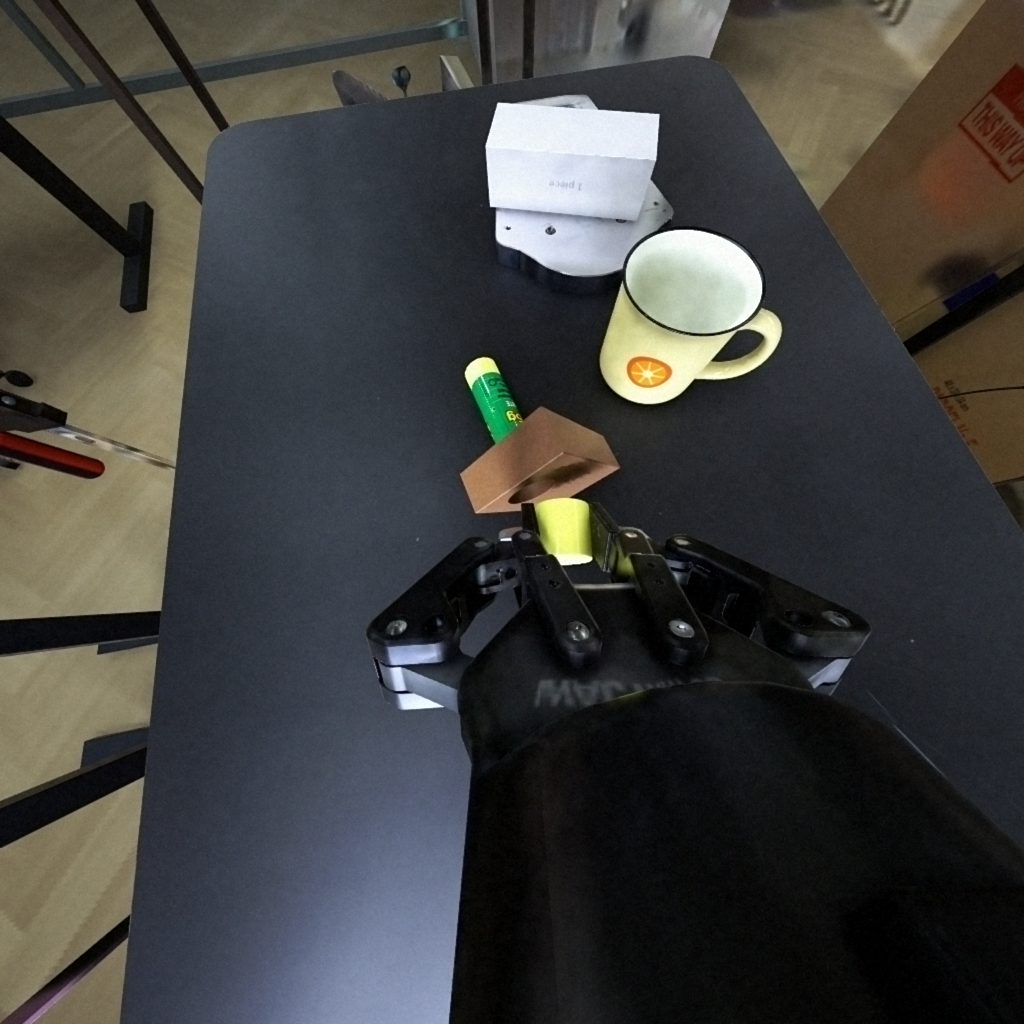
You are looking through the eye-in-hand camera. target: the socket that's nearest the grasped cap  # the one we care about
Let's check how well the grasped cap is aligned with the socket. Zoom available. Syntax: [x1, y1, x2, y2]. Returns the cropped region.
[470, 430, 650, 610]
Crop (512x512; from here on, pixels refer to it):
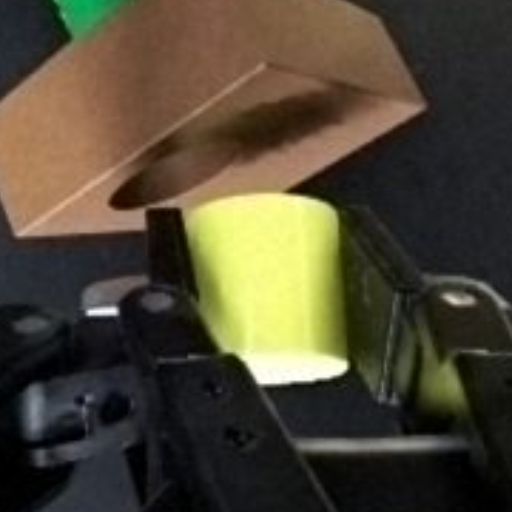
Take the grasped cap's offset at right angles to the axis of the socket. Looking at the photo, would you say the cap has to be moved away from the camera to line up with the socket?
Yes
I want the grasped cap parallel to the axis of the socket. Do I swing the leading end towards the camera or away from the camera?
towards
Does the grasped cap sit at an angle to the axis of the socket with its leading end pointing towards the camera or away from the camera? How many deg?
8 degrees away
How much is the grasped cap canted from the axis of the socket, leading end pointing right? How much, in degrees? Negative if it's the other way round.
21
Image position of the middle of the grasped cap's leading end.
(258, 220)
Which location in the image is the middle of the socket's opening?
(175, 176)
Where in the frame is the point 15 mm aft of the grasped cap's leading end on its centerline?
(262, 295)
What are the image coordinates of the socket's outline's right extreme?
(241, 145)
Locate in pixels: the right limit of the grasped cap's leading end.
(337, 214)
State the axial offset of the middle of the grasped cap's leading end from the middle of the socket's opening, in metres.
0.0190
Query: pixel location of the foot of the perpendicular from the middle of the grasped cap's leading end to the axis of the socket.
(210, 255)
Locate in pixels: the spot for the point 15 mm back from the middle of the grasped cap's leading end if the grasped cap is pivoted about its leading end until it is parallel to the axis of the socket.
(291, 290)
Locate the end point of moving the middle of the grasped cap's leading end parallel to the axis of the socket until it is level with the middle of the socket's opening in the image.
(218, 137)
